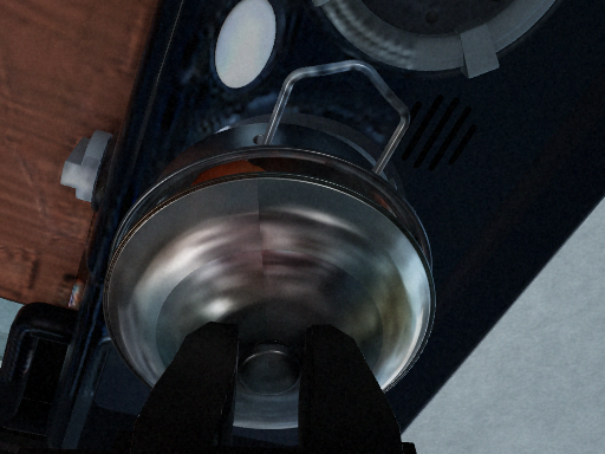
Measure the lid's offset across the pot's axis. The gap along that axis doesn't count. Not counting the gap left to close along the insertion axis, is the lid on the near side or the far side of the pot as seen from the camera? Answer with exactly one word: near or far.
near

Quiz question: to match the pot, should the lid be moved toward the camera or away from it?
Away from it

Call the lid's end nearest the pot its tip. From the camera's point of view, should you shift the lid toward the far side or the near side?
The far side

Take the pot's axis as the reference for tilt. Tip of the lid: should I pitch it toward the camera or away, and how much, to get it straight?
Toward, 2.9°

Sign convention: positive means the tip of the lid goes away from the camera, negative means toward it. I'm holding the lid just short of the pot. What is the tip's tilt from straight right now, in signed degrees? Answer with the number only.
2.9

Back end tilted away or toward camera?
toward

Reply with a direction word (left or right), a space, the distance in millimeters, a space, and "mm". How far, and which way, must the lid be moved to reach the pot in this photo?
right 1 mm

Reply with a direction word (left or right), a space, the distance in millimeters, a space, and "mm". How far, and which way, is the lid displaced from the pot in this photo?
left 1 mm

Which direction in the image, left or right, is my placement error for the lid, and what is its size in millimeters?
Left, 1 mm
